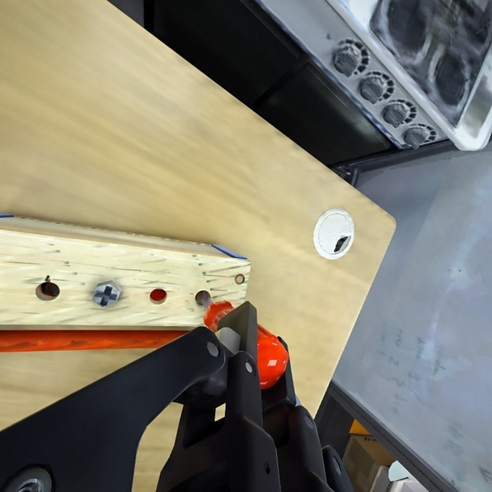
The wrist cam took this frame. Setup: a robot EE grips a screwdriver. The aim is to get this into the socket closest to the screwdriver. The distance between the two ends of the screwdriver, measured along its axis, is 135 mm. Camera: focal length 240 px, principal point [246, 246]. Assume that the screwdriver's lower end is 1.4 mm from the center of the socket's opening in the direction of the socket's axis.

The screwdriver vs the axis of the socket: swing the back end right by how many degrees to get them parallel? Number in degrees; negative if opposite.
0.3

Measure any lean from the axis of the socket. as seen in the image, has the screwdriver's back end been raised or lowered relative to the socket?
it's been raised.

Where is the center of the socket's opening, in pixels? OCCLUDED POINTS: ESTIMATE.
[202, 297]

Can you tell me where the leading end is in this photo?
[204, 300]

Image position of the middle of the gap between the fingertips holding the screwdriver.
[251, 331]

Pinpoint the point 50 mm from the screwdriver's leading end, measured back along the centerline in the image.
[218, 314]

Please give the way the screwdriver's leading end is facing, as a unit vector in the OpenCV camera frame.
[-0.37, -0.01, 0.93]

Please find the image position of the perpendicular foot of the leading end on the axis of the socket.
[203, 298]
